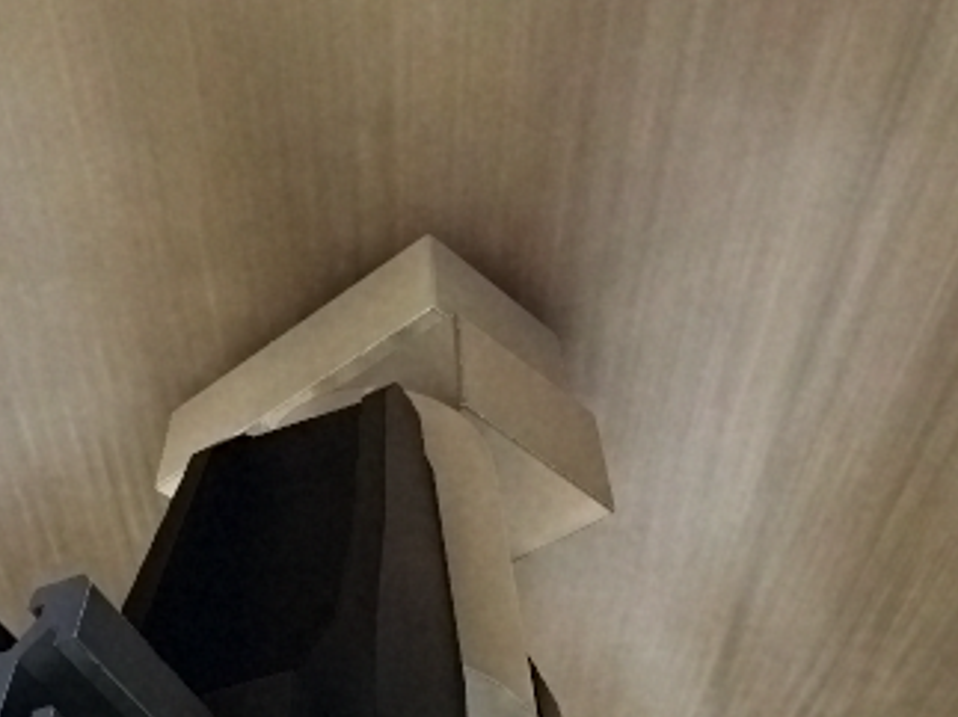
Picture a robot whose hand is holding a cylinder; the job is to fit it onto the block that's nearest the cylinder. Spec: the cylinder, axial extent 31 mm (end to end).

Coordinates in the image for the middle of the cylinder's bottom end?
[377, 473]
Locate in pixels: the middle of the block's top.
[373, 552]
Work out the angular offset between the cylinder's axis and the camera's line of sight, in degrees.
49
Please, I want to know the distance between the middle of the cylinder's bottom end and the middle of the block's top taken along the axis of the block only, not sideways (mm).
2.7
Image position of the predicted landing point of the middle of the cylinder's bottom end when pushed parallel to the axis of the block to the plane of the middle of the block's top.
[377, 453]
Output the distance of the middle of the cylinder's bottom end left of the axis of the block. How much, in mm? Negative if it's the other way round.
-0.4
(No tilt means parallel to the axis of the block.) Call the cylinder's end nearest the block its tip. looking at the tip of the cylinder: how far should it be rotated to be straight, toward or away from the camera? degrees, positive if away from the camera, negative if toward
-7°
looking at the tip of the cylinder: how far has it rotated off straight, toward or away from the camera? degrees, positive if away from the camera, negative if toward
+7°
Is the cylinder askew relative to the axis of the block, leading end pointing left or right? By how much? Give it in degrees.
1° left
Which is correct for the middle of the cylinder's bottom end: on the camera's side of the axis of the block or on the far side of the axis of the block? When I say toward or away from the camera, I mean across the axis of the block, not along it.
Camera's side
